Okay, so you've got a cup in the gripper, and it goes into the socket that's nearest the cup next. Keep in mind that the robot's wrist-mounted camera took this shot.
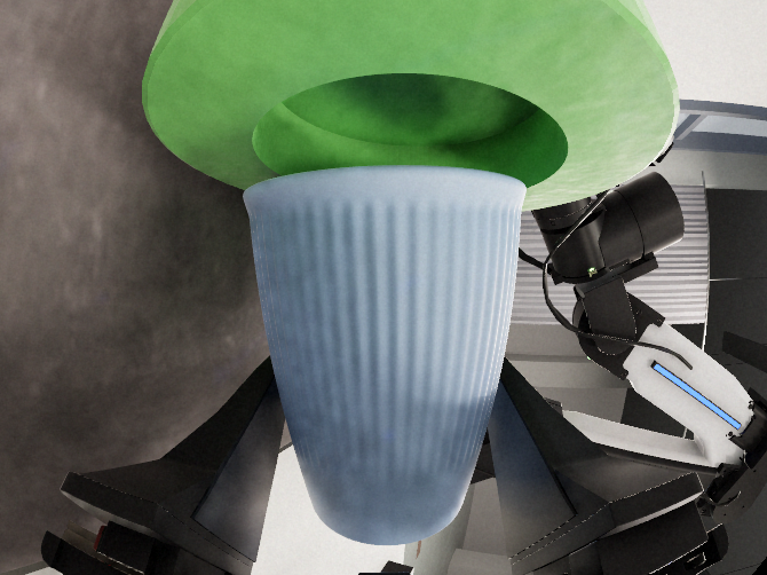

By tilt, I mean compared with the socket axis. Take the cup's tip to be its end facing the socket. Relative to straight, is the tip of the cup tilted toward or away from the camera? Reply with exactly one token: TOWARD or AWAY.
TOWARD

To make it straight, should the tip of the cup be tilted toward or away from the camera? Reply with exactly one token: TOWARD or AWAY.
AWAY

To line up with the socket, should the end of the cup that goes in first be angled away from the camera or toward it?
away

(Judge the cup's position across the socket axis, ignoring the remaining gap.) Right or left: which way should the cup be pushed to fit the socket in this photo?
It should be pushed to the right.

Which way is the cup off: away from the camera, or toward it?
away

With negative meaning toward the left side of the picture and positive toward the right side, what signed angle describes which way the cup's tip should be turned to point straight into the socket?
+4°
